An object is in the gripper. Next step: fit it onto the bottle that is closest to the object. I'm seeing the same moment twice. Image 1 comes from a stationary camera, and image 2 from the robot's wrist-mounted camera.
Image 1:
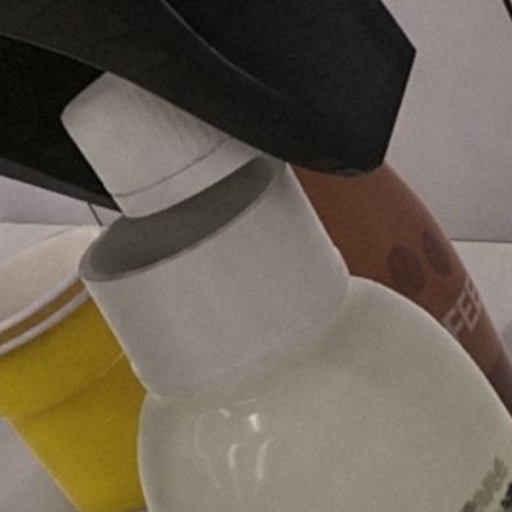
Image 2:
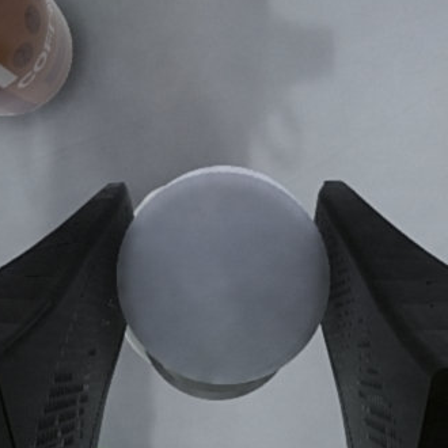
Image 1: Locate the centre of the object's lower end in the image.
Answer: (232,137)

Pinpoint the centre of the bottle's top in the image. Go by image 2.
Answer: (218,322)

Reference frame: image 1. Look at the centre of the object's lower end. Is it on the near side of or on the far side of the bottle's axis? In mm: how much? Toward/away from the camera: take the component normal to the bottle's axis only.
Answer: far side, 7.2 mm

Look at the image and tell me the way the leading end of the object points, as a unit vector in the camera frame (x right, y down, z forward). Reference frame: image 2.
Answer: [0.06, -0.04, 1.00]

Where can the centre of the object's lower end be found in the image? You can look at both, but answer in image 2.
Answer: (223,260)

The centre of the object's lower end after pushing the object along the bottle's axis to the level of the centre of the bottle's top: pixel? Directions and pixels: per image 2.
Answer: (221,257)

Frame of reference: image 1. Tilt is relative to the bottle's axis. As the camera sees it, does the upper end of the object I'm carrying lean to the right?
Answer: No

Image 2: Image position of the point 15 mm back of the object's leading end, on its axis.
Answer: (222,276)

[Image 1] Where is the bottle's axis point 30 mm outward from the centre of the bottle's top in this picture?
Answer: (75,27)

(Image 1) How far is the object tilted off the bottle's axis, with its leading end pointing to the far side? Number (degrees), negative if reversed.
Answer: -4

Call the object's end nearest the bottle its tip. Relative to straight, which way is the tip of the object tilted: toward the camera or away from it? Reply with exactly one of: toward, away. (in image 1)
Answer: toward

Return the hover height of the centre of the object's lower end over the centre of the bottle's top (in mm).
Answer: 4.1 mm

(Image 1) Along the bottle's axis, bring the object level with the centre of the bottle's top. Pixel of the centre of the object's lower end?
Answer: (245,161)

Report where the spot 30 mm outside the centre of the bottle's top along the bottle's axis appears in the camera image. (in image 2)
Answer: (234,371)

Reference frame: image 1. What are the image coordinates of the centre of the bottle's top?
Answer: (180,212)

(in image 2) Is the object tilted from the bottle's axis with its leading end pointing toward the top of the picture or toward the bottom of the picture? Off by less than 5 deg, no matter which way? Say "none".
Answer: none

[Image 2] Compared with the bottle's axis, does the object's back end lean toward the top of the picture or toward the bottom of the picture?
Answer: down
